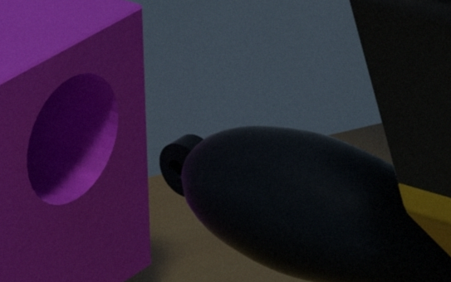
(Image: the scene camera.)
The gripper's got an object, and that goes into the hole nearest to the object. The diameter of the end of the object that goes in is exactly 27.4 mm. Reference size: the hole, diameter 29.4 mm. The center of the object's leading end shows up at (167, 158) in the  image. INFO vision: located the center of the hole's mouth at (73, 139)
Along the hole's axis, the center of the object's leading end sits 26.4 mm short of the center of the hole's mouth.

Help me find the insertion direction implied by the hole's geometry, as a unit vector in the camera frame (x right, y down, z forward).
[-0.75, -0.30, 0.59]
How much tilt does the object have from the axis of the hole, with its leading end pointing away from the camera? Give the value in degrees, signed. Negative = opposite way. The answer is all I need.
+2
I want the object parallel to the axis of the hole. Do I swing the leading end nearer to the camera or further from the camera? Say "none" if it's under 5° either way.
none
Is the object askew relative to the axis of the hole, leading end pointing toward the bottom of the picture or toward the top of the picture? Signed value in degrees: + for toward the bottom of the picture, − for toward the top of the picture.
+2
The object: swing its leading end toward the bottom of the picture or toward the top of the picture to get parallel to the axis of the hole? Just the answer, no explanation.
Up
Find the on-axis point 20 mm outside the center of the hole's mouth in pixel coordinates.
(145, 166)
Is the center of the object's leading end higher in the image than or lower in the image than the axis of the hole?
Higher
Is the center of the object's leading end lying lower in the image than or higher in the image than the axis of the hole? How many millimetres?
Higher, 3 mm
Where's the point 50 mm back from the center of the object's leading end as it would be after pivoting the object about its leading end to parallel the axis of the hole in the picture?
(369, 234)
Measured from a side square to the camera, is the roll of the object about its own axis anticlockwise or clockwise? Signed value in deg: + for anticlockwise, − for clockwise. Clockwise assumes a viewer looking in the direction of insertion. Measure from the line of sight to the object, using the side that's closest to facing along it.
+35
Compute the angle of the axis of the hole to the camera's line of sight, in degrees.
53°
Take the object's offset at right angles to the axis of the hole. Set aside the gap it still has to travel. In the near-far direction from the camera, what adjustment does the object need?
Move it farther from the camera.
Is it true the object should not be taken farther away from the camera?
No
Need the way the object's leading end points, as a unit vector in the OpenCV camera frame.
[-0.74, -0.26, 0.62]
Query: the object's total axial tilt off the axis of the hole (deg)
3°
